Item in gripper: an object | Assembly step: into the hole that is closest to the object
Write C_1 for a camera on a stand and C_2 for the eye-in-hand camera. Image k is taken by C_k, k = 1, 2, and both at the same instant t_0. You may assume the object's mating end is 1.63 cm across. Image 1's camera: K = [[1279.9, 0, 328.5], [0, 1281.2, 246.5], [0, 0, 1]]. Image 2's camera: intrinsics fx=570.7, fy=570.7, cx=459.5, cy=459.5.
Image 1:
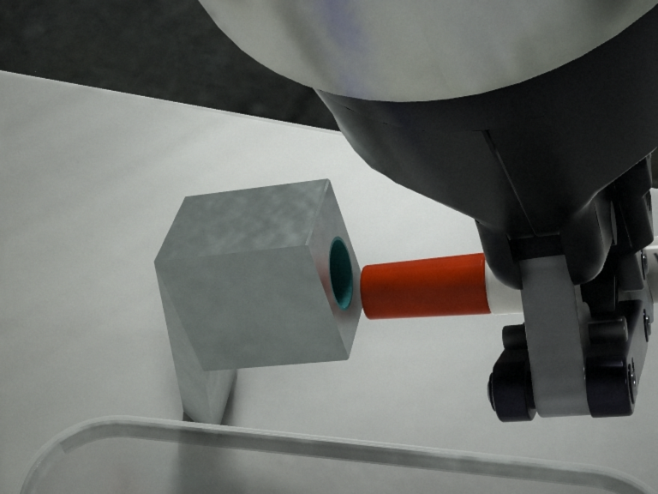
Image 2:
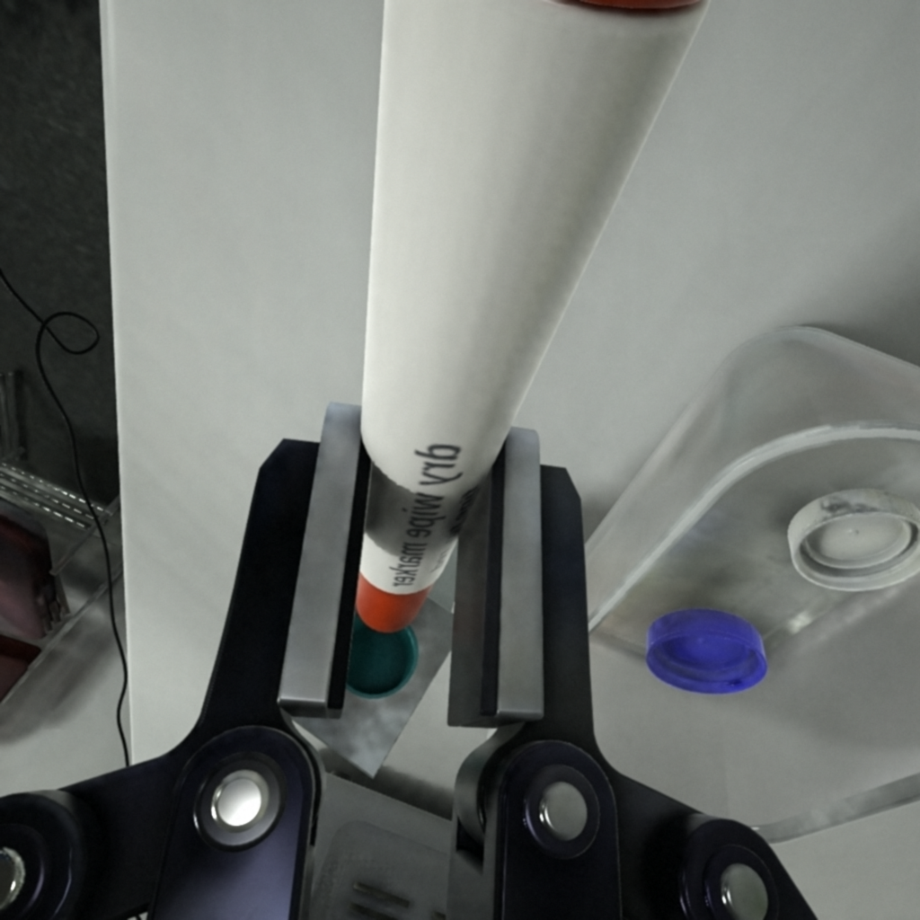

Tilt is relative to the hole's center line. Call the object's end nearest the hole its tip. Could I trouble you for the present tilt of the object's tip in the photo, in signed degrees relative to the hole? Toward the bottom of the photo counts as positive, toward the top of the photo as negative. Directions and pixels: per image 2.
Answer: +3.5°
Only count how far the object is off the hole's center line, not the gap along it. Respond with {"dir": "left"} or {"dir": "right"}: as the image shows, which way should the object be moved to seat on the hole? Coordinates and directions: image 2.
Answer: {"dir": "left"}
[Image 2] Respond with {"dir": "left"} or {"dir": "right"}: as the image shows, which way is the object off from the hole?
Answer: {"dir": "right"}
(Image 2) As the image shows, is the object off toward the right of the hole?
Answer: Yes
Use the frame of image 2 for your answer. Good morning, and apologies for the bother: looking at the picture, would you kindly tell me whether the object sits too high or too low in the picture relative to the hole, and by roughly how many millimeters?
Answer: Too high, by 11.5 mm
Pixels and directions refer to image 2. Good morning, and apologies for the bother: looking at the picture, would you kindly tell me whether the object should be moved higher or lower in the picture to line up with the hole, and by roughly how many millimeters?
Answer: Lower, by 11.5 mm
